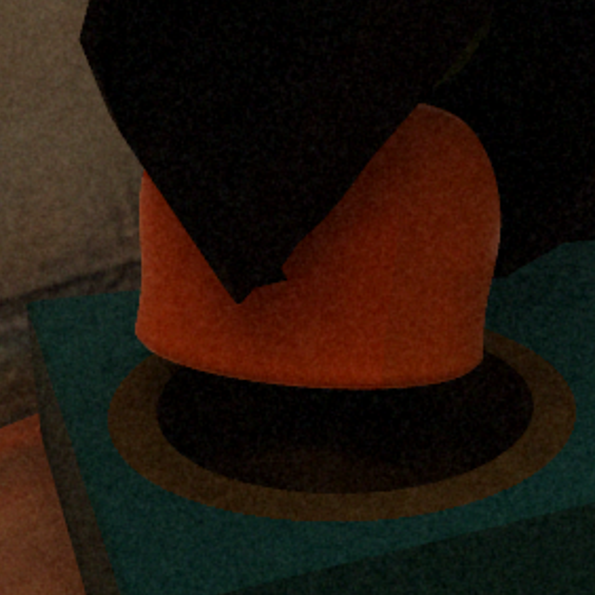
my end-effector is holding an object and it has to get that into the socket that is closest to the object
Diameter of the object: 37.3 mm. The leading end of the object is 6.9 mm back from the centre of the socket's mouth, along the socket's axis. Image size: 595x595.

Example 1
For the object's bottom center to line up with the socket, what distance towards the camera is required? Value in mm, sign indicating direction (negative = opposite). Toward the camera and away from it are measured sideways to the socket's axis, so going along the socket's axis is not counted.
-1.4

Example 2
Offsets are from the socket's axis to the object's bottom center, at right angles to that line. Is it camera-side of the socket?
Yes.

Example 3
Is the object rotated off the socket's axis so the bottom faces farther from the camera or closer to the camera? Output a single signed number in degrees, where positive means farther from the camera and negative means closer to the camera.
-12

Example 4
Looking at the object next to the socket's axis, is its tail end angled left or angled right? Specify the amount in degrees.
5 degrees right

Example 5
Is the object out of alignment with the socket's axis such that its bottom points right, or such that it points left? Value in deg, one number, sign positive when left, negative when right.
5

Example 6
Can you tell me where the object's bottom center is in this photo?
(314, 345)

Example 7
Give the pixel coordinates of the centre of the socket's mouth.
(350, 395)

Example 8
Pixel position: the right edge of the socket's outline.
(531, 392)

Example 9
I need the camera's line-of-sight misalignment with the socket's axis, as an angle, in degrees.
63

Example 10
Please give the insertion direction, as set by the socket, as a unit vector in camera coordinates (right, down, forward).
[-0.09, 0.92, 0.39]

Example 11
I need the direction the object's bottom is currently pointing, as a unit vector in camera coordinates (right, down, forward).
[-0.13, 0.98, 0.18]

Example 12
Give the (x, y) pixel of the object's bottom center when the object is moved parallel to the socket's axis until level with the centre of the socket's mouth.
(315, 402)
